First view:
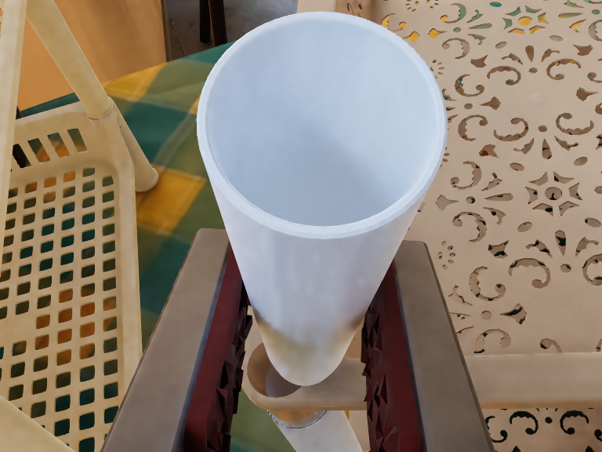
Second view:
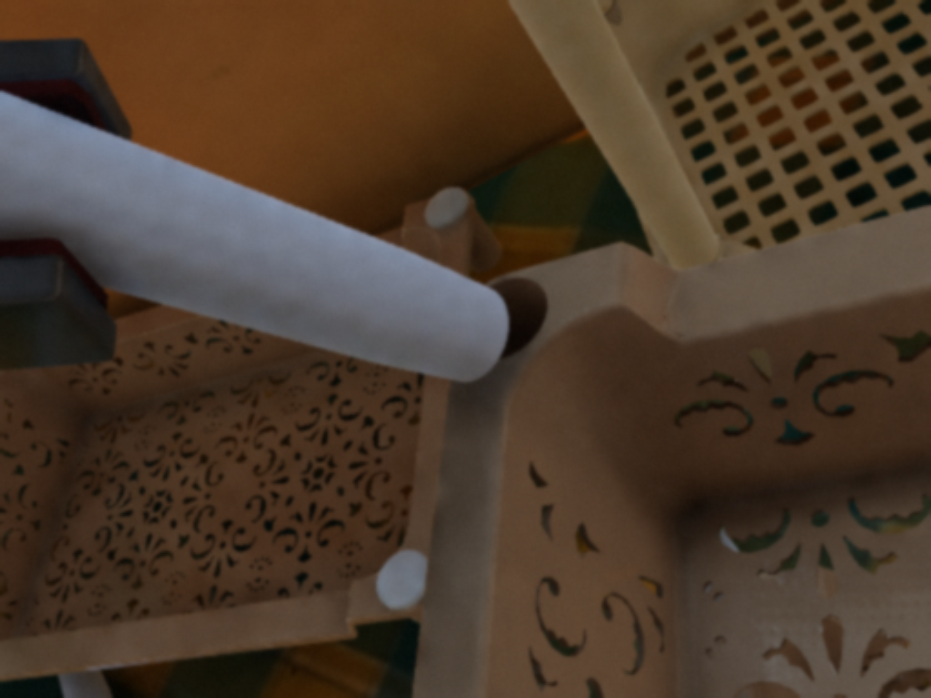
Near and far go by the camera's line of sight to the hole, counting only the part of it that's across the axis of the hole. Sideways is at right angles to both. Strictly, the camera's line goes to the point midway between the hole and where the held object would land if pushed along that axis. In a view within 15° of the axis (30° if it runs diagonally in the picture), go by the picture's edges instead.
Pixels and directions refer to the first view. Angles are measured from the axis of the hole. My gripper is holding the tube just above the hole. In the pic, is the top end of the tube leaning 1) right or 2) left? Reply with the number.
1
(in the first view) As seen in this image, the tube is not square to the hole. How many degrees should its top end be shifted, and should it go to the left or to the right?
3 degrees, to the left
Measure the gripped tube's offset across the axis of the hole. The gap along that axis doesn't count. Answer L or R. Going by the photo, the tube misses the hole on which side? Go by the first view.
R
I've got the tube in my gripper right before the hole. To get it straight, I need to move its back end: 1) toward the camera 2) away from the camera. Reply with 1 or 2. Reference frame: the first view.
2
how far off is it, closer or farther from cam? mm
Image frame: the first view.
closer, 4 mm
